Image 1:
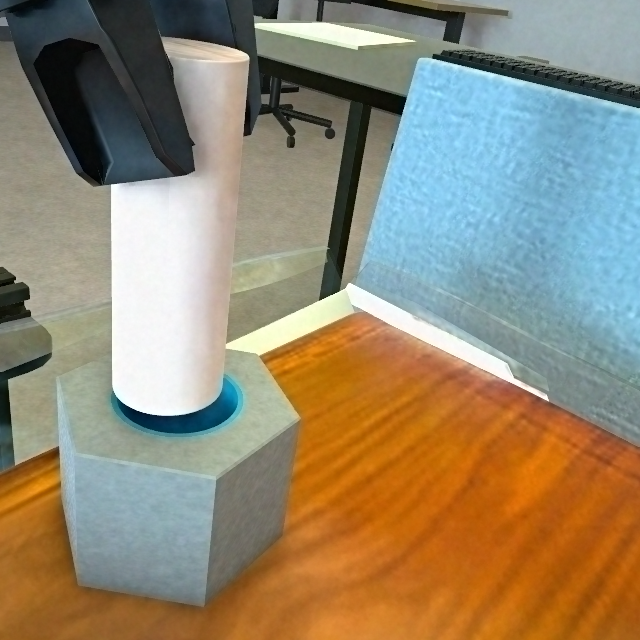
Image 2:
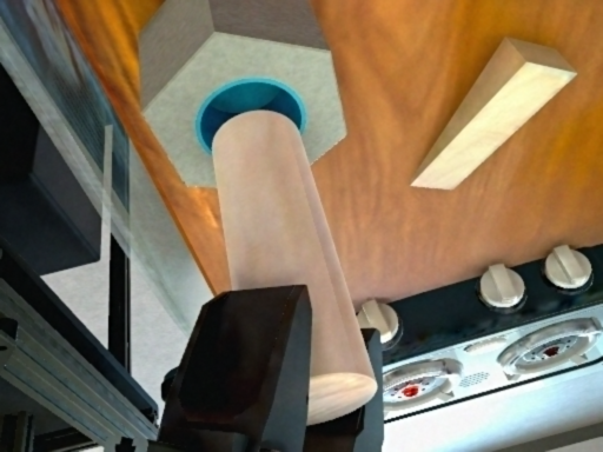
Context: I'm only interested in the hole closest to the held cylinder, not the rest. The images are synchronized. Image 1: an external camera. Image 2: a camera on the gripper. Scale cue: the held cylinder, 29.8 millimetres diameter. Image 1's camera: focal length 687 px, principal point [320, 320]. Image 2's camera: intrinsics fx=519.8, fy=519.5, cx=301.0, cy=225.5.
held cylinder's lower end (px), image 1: [168, 384]
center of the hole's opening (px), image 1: [178, 396]
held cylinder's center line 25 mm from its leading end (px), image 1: [171, 304]
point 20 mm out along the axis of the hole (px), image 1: [182, 336]
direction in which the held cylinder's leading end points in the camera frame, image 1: [-0.13, 0.87, 0.47]
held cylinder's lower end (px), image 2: [256, 145]
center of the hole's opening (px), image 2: [251, 125]
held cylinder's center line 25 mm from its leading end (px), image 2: [269, 200]
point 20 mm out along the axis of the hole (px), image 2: [261, 166]
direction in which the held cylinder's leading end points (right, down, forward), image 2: [-0.20, -0.76, 0.61]
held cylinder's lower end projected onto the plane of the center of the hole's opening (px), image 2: [254, 134]
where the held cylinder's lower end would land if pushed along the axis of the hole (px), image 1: [167, 401]
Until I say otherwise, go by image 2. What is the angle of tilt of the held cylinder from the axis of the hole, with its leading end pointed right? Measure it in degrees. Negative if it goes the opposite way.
0
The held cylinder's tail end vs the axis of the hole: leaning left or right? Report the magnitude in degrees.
0°
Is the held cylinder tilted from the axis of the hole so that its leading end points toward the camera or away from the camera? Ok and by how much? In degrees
0°
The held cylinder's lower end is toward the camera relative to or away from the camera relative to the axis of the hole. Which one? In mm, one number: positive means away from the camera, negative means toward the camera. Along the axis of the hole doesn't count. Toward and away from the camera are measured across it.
+3.9
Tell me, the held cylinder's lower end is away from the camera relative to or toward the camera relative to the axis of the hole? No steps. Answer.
away
